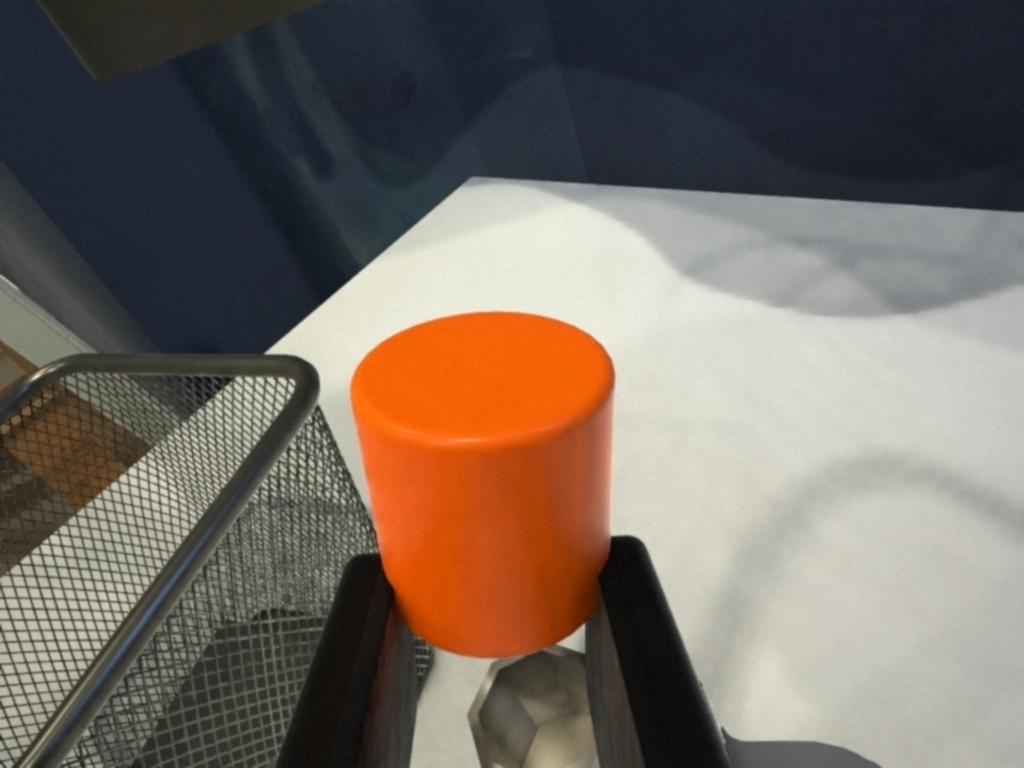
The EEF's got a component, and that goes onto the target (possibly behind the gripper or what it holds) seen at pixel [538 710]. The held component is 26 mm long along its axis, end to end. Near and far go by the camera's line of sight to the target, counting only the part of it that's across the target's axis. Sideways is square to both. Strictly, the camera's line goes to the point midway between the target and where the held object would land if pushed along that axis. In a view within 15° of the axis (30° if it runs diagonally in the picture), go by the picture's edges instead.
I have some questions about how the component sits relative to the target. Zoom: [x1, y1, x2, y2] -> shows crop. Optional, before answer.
[200, 138, 830, 768]
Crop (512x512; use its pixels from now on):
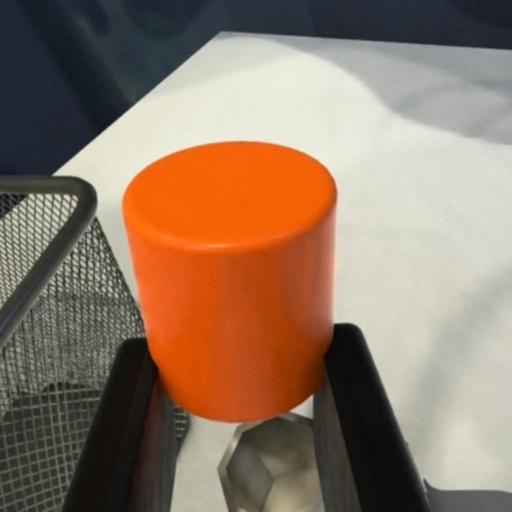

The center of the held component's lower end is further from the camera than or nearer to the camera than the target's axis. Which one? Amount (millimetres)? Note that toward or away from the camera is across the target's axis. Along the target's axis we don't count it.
further, 4 mm

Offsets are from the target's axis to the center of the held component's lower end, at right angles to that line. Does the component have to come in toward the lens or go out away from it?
in

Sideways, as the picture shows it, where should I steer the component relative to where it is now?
Further left

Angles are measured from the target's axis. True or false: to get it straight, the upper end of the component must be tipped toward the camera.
True

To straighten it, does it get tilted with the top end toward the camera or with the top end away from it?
Top toward

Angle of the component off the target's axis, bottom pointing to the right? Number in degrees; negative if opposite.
-18

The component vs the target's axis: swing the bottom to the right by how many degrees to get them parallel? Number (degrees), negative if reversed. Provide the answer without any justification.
18

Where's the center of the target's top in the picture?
(275,465)

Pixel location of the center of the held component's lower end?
(242,351)

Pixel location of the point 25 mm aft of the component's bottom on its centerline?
(229,194)

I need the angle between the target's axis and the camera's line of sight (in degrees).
27°

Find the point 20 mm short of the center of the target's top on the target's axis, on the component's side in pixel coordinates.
(235,404)

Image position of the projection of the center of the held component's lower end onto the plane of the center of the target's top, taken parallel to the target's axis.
(286,429)

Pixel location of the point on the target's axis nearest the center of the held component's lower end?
(226,391)

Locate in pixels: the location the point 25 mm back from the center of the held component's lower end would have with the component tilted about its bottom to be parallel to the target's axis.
(172,228)
